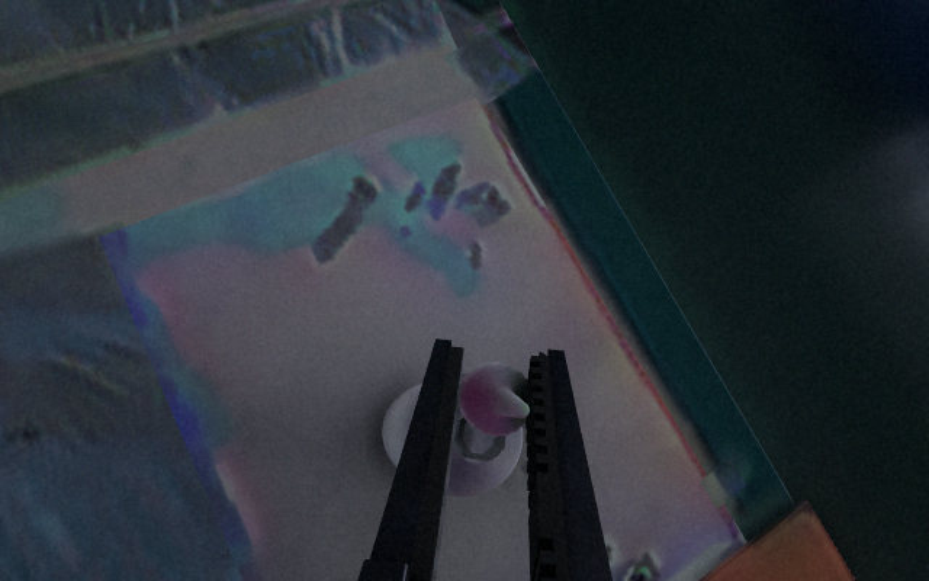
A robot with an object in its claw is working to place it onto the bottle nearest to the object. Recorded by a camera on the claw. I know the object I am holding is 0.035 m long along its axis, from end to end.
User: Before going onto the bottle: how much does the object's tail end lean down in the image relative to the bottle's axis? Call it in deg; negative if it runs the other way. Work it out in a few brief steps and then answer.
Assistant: Leading end at (490, 396)
30 mm back along its center line: (514, 406)
If it were straight, that would be at (526, 385)
The difference has a component of 21.9 px down in the image
At about 5.44 px/mm, that's 21.9 / 5.44 = 4.0 mm
Its tail end leans asin(4.0 / 30) = 8° that way, so its leading end points up in the image
Answer: 8
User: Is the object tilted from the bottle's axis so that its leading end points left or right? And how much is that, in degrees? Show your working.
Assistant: Leading end at (490, 396)
30 mm back along its center line: (514, 406)
If it were straight, that would be at (526, 385)
The difference has a component of 12.4 px left
At about 5.15 px/mm, that's 12.4 / 5.15 = 2.4 mm
Its tail end leans asin(2.4 / 30) = 5° that way, so its leading end points right
Answer: Right, 5°
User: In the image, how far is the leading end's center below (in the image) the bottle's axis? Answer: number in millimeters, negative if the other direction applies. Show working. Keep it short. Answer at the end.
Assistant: Leading end at (490, 396), bottle at (482, 434)
Gap along the axis ≈ 3.1 mm
Pushed straight on, it lands at (487, 397)
Its miss has a component of 37.1 px up in the image
Scale that way ≈ 4.18 px/mm
Offset = 37.1 / 4.18 = 8.9 mm
Answer: -8.9
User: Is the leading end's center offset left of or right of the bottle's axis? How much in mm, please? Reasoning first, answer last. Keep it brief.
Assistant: Leading end at (490, 396), bottle at (482, 434)
Gap along the axis ≈ 3.1 mm
Pushed straight on, it lands at (487, 397)
Its miss has a component of 6.1 px right
Scale that way ≈ 3.97 px/mm
Offset = 6.1 / 3.97 = 1.5 mm
Answer: Right, 1.5 mm
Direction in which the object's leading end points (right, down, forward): [-0.10, 0.14, 0.99]
